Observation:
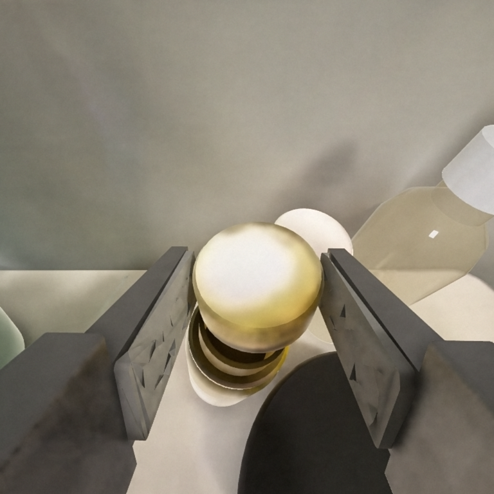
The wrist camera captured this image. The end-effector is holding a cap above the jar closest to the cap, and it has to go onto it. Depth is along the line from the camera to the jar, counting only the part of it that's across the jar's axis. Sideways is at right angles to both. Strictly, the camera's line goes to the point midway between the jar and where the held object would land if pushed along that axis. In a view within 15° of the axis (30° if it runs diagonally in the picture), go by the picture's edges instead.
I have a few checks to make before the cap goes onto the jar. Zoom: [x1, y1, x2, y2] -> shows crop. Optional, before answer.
[150, 170, 360, 380]
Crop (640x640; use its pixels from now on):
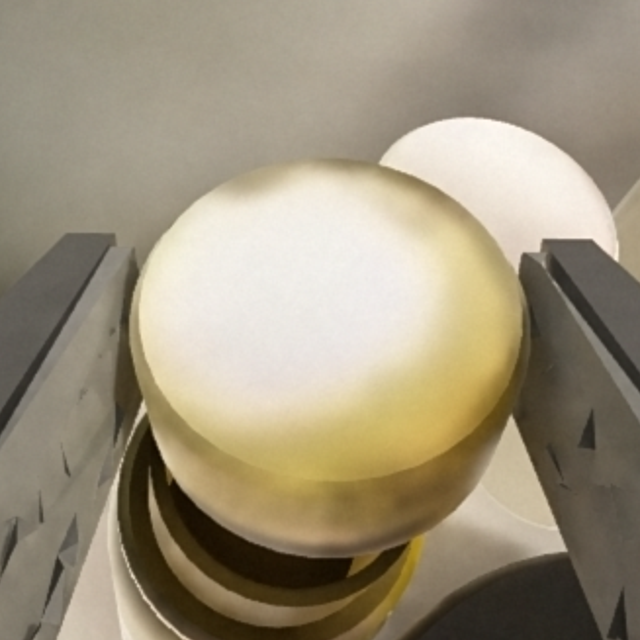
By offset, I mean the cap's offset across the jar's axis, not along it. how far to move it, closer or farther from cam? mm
closer, 5.4 mm
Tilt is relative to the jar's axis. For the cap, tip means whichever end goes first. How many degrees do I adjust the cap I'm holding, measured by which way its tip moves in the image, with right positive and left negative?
-9.8°
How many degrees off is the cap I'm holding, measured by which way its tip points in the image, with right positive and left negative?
9.8°
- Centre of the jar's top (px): (292, 453)
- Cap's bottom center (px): (324, 381)
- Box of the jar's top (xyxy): [151, 330, 427, 605]
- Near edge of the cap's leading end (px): (249, 546)
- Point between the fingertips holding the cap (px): (325, 321)
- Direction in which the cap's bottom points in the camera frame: [0.00, 0.62, 0.79]
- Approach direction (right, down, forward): [-0.16, 0.57, 0.81]
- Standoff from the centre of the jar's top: 5.6 mm
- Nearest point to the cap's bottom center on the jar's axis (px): (301, 432)
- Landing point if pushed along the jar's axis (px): (314, 405)
